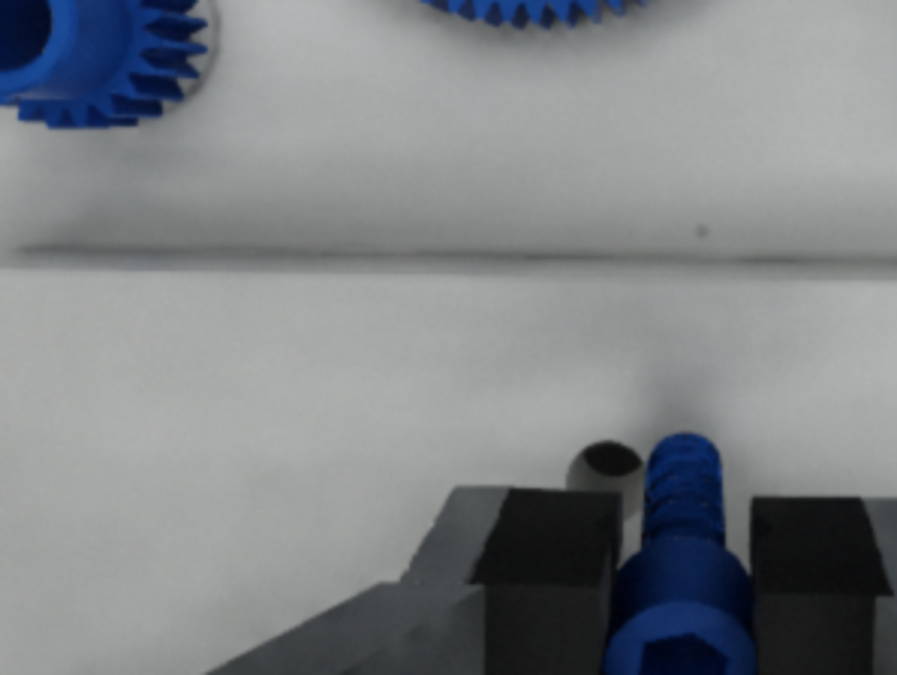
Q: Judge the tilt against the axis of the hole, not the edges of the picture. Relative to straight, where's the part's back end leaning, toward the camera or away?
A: It's leaning away from the camera.
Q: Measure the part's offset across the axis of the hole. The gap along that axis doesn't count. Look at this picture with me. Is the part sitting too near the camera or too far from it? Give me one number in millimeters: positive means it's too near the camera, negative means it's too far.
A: +3.7 mm
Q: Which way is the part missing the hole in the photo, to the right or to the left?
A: It's missing it to the right.
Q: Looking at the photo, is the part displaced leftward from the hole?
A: No
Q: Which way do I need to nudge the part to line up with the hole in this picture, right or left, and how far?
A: Left, 8.2 mm
